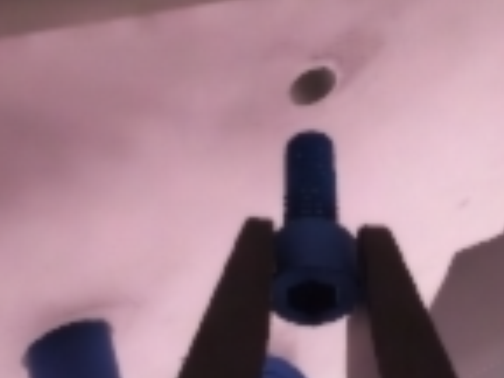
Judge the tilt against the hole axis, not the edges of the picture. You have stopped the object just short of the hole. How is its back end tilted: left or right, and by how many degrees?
Left, 19°
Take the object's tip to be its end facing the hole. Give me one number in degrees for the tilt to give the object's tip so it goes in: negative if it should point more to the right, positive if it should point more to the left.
+19°
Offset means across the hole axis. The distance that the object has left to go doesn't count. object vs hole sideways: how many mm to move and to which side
5.6 mm, right
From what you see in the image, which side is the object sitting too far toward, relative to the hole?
The left
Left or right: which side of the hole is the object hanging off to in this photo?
left
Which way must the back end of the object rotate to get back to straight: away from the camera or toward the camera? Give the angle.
Away from the camera, 18°
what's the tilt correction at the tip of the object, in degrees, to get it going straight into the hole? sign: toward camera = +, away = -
+18°
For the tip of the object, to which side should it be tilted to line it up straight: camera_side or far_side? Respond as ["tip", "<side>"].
["tip", "camera_side"]
